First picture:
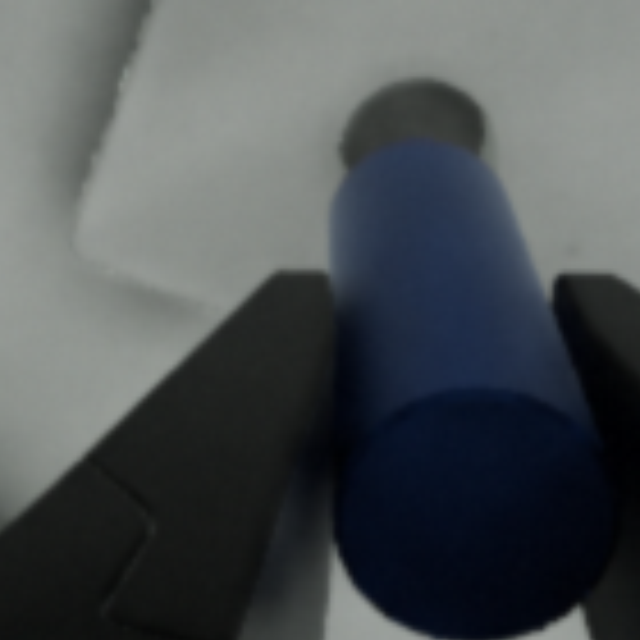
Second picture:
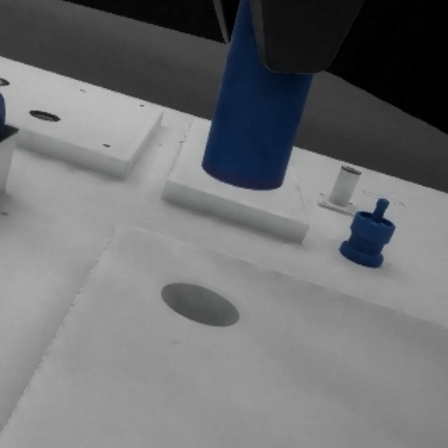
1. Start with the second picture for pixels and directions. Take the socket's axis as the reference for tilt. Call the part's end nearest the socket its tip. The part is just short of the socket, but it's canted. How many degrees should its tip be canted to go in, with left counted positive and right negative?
+4°
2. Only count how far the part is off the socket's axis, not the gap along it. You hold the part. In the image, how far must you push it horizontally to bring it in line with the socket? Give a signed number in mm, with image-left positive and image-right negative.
-0.9 mm
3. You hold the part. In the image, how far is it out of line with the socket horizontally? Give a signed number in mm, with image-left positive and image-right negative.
+0.9 mm
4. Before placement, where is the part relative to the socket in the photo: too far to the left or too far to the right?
It's too far to the left.
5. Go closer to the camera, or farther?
Closer.
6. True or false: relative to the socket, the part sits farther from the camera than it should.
True
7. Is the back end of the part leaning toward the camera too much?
Yes
